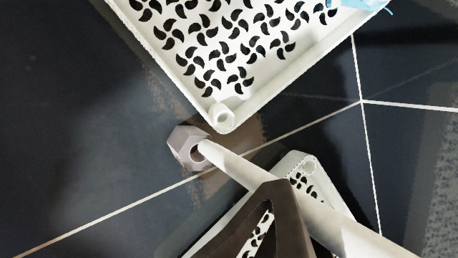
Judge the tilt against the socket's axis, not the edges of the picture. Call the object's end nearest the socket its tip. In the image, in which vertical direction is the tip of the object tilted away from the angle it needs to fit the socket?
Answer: Up

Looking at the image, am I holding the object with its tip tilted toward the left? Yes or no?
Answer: Yes

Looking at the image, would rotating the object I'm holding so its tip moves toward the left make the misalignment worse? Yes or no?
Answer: Yes

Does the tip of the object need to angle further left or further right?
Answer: Further right

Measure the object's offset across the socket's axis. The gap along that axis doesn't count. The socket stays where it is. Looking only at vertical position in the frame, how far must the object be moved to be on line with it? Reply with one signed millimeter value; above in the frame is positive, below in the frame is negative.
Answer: -5.4 mm

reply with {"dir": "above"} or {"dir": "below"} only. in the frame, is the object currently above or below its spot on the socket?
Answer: {"dir": "above"}

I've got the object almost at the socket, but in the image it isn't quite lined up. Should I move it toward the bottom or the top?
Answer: bottom

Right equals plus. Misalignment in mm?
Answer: 4.6 mm
